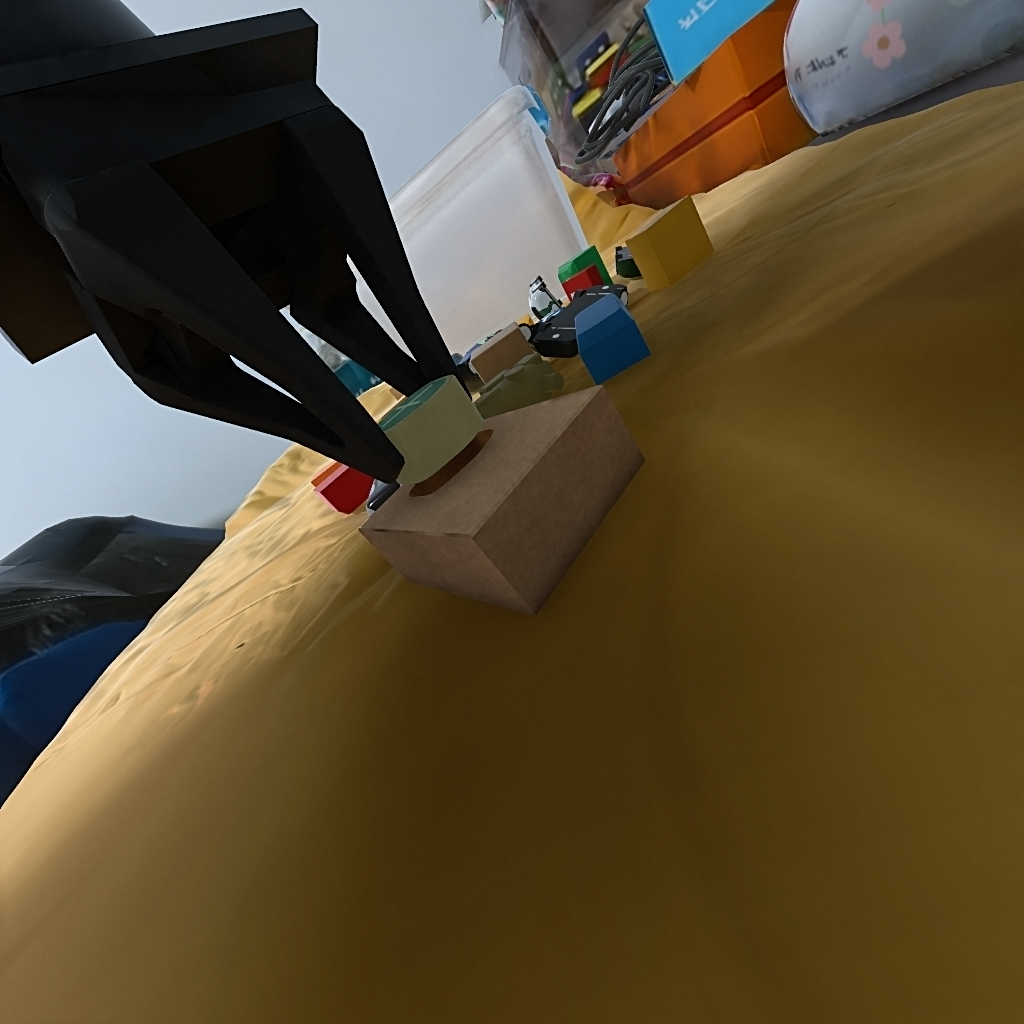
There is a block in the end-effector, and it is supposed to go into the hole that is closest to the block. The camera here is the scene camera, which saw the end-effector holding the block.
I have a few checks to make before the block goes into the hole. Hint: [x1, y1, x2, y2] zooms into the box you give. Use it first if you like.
[360, 390, 510, 540]
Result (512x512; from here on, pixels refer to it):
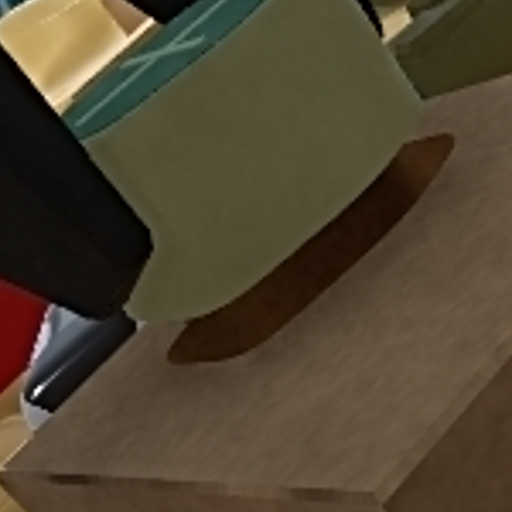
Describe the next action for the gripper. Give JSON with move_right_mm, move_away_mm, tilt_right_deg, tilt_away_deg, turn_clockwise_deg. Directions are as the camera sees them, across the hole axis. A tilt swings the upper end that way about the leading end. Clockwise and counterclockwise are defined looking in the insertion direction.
{"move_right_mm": 0.2, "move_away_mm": 0.9, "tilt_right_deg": -2, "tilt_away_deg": 3, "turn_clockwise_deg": 0}
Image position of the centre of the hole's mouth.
(312, 246)
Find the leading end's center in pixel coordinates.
(278, 206)
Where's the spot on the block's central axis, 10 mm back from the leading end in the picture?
(209, 112)
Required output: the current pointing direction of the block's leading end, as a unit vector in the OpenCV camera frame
[0.51, 0.73, 0.45]
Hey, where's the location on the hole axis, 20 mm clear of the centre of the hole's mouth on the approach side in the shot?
(167, 61)
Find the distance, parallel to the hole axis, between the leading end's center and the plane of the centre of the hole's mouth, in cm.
0.48 cm
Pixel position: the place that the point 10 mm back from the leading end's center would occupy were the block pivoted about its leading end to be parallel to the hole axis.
(205, 114)
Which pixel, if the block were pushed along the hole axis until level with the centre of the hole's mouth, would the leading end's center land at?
(312, 249)
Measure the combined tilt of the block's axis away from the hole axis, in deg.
3
